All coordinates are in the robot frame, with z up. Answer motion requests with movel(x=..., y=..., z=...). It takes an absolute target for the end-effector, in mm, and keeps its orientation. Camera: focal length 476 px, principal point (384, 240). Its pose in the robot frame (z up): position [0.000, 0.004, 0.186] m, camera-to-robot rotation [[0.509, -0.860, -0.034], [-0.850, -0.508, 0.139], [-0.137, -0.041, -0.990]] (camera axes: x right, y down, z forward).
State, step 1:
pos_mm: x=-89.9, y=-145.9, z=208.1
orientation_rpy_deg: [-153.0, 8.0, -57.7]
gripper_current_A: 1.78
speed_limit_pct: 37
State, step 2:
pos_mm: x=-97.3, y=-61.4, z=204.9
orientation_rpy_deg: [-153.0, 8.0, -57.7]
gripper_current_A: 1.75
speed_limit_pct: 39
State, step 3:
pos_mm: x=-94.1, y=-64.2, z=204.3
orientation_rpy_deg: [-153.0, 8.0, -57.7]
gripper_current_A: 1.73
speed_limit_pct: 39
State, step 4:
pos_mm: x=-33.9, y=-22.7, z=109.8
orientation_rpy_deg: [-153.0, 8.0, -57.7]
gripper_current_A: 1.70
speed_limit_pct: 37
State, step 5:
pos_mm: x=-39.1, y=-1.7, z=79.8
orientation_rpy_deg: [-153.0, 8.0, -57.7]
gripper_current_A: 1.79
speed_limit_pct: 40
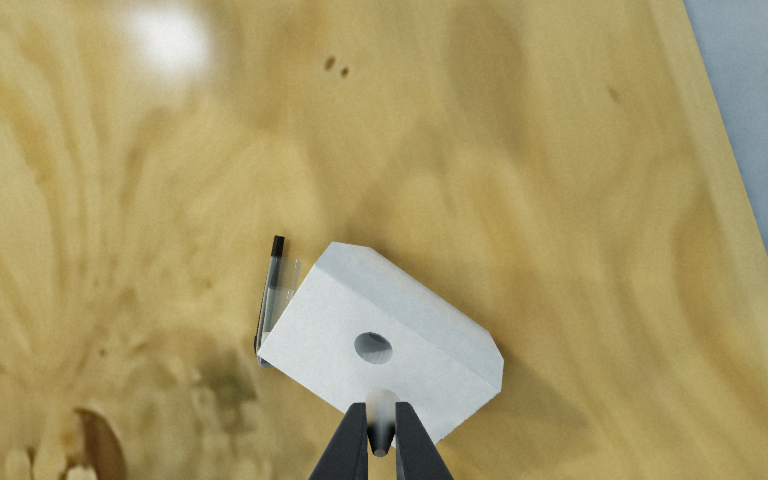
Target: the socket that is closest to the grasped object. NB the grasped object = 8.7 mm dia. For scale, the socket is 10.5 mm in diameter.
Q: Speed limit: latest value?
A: 40%
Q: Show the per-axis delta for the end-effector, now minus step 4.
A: x=-5.2, y=21.0, z=-30.0
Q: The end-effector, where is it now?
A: x=-39.1, y=-1.7, z=79.8
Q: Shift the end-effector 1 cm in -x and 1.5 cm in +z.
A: movel(x=-49.1, y=-1.7, z=94.8)
